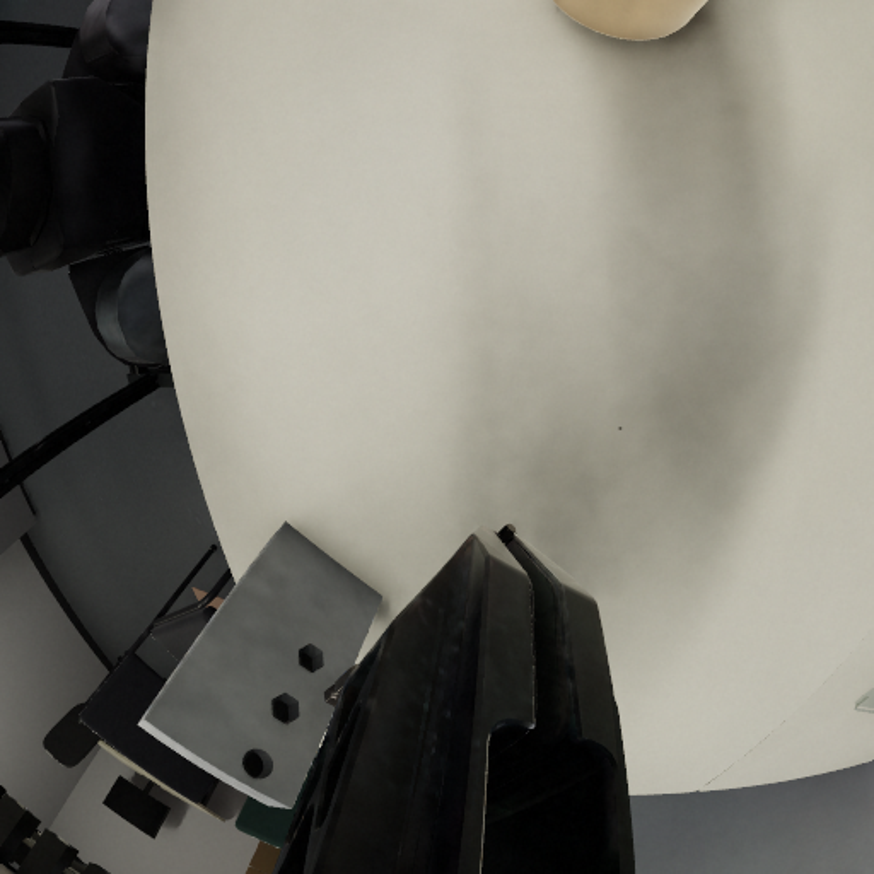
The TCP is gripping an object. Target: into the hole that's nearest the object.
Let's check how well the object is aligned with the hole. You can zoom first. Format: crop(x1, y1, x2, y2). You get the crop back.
crop(210, 600, 390, 780)
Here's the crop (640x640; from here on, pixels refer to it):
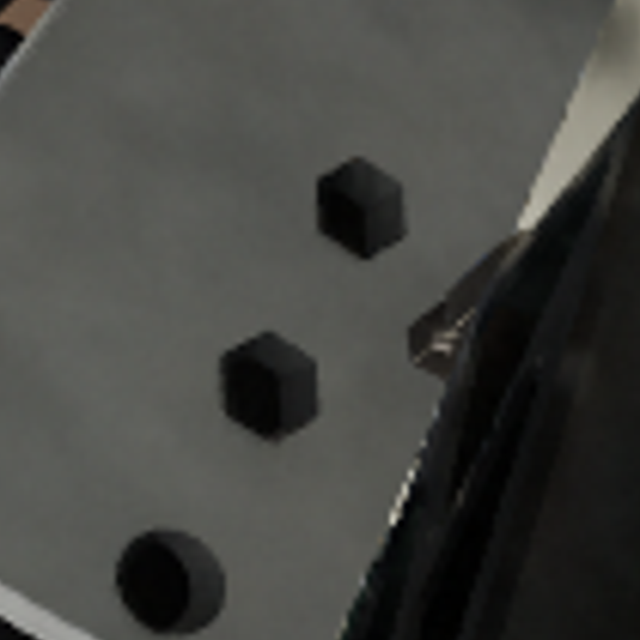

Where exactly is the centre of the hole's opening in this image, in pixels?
(270, 386)

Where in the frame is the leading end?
(436, 349)

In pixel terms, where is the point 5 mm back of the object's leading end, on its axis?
(453, 334)

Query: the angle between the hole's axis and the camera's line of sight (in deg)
24

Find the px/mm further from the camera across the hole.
8.0

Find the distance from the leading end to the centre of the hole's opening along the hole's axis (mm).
30.2

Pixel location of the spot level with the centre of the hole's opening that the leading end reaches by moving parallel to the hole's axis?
(311, 392)

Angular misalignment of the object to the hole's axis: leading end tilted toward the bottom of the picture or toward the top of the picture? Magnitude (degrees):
9° down

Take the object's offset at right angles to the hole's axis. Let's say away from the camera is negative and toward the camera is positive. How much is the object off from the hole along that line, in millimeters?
-4.4 mm

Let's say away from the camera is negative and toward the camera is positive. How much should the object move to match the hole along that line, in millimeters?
+4.4 mm
